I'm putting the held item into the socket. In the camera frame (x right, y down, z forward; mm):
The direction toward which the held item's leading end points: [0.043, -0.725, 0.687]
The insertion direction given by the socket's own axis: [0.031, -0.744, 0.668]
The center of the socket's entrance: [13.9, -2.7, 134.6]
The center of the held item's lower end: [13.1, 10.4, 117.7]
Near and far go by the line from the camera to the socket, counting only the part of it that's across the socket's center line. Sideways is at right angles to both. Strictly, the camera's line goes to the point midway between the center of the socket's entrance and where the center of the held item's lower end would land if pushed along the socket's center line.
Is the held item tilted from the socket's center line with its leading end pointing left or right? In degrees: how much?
right, 1°
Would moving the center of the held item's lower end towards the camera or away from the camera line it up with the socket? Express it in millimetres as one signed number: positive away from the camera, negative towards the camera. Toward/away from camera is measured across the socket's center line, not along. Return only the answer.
3.9
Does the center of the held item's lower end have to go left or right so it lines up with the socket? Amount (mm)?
left, 0.3 mm
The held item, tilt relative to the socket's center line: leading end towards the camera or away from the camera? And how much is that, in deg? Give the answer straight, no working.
away, 2°
